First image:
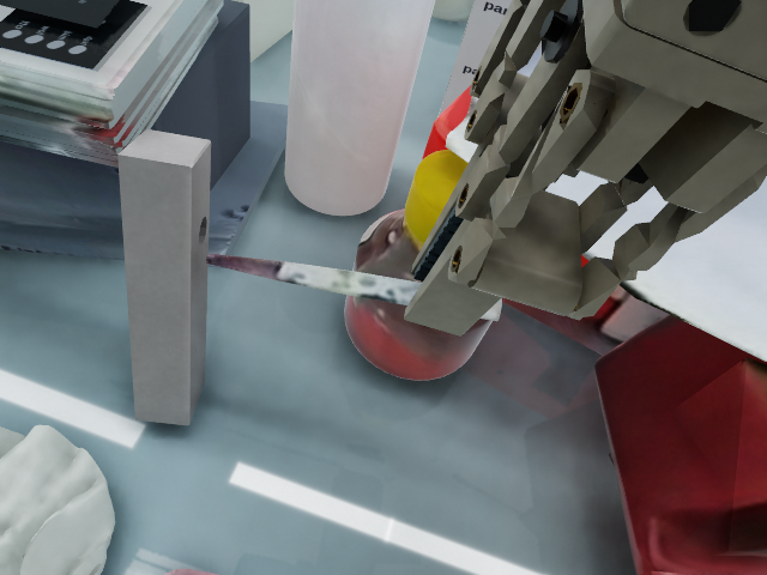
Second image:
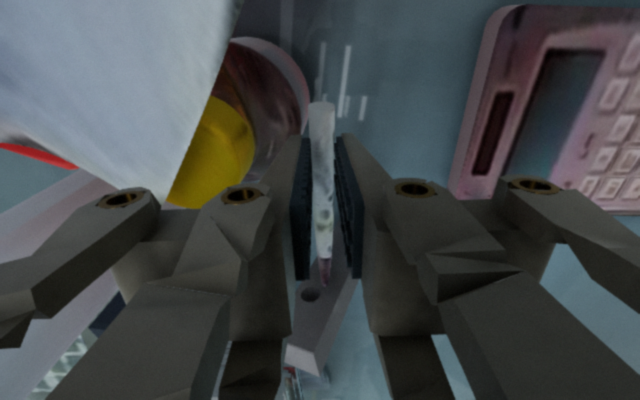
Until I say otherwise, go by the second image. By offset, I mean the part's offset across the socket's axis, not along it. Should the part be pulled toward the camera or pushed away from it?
pulled
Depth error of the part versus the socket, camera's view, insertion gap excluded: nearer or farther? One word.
farther
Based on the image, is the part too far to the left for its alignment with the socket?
No
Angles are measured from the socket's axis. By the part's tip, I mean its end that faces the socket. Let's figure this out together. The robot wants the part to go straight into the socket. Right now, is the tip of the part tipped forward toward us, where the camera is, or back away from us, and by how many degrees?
Back away from us, 8 degrees.
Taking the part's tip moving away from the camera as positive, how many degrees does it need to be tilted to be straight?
-8°
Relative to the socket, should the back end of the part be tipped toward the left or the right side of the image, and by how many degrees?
Toward the left side, 5 degrees
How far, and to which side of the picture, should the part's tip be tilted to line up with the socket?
5° to the right
